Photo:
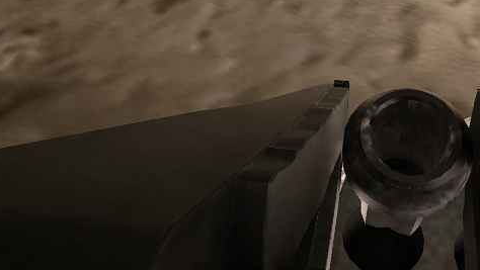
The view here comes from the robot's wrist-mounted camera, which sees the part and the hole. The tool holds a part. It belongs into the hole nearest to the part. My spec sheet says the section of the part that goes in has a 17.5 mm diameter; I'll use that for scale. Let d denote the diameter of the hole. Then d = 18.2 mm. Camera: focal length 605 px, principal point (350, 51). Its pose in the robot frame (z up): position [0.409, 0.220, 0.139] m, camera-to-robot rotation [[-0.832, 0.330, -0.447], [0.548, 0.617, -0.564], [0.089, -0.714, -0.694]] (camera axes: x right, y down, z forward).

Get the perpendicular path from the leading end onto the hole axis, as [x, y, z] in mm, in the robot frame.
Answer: [-1.9, -1.9, 0.0]
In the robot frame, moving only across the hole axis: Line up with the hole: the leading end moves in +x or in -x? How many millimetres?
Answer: -x, 1.9 mm
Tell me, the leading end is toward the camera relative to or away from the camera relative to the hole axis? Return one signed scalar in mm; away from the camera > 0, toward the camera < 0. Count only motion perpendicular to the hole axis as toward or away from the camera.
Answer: -2.7
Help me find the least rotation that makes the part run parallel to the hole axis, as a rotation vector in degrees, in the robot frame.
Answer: [10, -11, 0]
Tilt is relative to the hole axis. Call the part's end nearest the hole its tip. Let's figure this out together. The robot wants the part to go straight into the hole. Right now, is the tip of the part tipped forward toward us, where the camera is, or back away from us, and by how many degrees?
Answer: Back away from us, 15 degrees.
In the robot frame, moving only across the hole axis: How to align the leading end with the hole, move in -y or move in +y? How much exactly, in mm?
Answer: -y, 1.9 mm
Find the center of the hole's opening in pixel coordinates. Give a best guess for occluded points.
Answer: (383, 237)
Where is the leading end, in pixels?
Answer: (395, 193)
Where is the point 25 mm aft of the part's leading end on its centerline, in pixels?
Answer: (408, 142)
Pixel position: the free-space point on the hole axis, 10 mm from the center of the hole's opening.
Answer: (389, 214)
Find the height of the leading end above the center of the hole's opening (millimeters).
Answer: 22.4 mm
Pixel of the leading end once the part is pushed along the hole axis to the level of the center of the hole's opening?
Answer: (381, 248)
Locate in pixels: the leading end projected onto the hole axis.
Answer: (397, 181)
